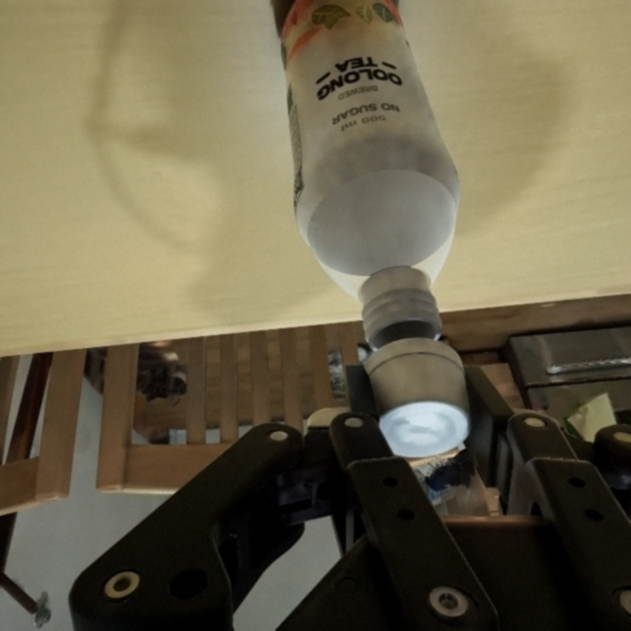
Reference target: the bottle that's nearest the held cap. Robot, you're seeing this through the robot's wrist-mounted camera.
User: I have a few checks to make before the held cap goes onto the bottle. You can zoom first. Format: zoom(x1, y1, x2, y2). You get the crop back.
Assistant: zoom(330, 270, 510, 450)
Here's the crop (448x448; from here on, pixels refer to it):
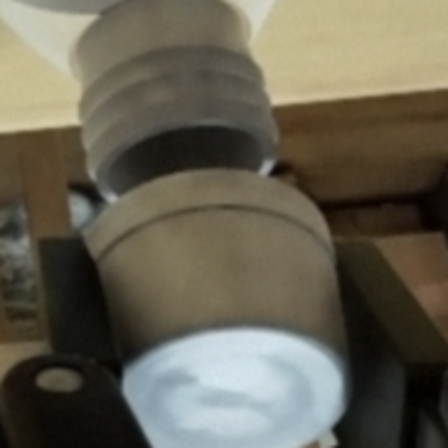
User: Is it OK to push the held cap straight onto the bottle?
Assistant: Not yet. Swing the held cap's back end 15° further from the camera, pivoting on its leading end. Move the held cap 0.9 mm nearer to the camera. Then push it straight on.
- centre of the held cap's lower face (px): (202, 255)
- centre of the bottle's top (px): (185, 169)
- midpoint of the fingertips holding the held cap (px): (197, 305)
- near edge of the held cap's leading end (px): (185, 169)
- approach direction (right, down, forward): [-0.08, -0.83, 0.56]
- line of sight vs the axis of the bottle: 60°
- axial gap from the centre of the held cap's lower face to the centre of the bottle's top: 12.9 mm
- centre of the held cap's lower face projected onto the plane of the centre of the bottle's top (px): (185, 172)
